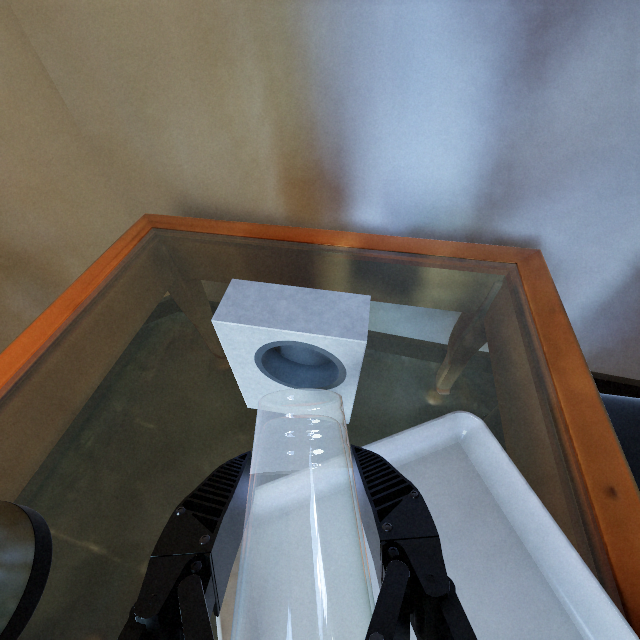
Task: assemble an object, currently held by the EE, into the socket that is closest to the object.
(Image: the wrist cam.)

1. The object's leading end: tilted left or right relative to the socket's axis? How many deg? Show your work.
Leading end at [300, 398]
50 mm back along its center line: [302, 494]
If it were straight, that would be at [280, 491]
The difference has a component of 23.5 px right
At about 1.97 px/mm, that's 23.5 / 1.97 = 11.9 mm
Its rear end leans asin(11.9 / 50) = 14° that way, so its leading end points left
Final answer: Left, 14 degrees
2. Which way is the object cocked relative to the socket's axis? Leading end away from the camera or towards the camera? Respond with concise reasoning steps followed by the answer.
If it were straight, the object would be seen about 66° from end-on
It's seen about 76° from end-on
Its rear end leans 76 - 66 = 10° away from the camera, so its leading end points towards the camera
Final answer: Towards
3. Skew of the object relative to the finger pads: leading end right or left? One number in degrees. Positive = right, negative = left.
1
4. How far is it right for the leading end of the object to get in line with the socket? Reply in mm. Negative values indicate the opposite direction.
-4.6
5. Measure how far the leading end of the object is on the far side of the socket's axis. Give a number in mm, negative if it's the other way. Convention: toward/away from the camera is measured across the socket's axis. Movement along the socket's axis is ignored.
-13.7
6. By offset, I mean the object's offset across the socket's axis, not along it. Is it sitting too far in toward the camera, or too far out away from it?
Too far in toward the camera
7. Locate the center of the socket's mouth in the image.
[299, 368]
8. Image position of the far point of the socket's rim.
[296, 386]
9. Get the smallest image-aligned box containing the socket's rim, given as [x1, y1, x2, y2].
[261, 345, 338, 387]
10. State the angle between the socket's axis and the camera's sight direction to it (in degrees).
61 degrees
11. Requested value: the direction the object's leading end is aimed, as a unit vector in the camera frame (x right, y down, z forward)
[-0.05, -0.88, 0.46]
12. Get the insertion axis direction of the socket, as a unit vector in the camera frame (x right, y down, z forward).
[0.16, -0.76, 0.63]
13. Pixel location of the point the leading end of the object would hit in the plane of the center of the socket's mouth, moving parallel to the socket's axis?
[309, 359]
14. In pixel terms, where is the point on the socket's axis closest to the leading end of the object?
[291, 405]
